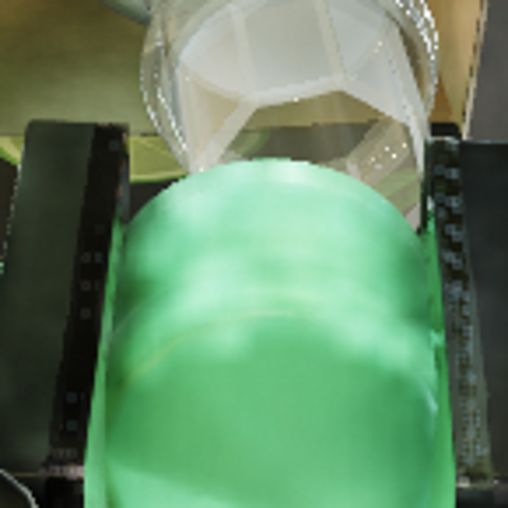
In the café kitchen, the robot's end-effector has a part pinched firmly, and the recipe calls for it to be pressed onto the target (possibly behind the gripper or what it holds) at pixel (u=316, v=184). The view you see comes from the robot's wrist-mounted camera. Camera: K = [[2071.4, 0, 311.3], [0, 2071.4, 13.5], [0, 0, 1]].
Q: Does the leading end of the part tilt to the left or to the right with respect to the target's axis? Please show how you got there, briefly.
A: Leading end at (269, 297)
10 mm back along its center line: (269, 380)
If it were straight, that would be at (283, 381)
The difference has a component of 13.8 px to the left
At about 13.95 px/mm, that's 13.8 / 13.95 = 1.0 mm
Its rear end leans asin(1.0 / 10) = 6° that way, so its leading end points to the right
Answer: right
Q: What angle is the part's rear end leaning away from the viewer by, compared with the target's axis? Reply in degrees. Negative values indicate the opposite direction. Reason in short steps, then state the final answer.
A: If it were straight, the part would be seen about 37° from end-on
It's seen about 36° from end-on
Its rear end leans 37 - 36 = 1° toward the viewer, so its leading end points away from the viewer
Answer: -1
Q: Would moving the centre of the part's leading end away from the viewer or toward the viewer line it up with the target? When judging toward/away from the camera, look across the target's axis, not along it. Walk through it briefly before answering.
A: Leading end at (269, 297), target at (316, 184)
Gap along the axis ≈ 8.8 mm
Pushed straight on, it lands at (257, 231)
Its miss has a component of 33.9 px away from the viewer
Scale that way ≈ 10.37 px/mm
Offset = 33.9 / 10.37 = 3.3 mm
Answer: toward
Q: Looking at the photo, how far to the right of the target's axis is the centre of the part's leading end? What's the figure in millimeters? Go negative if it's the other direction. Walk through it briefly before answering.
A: Leading end at (269, 297), target at (316, 184)
Gap along the axis ≈ 8.8 mm
Pushed straight on, it lands at (257, 231)
Its miss has a component of 67.6 px to the left
Scale that way ≈ 12.61 px/mm
Offset = 67.6 / 12.61 = 5.4 mm
Answer: -5.4
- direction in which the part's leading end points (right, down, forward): [-0.02, -0.47, 0.88]
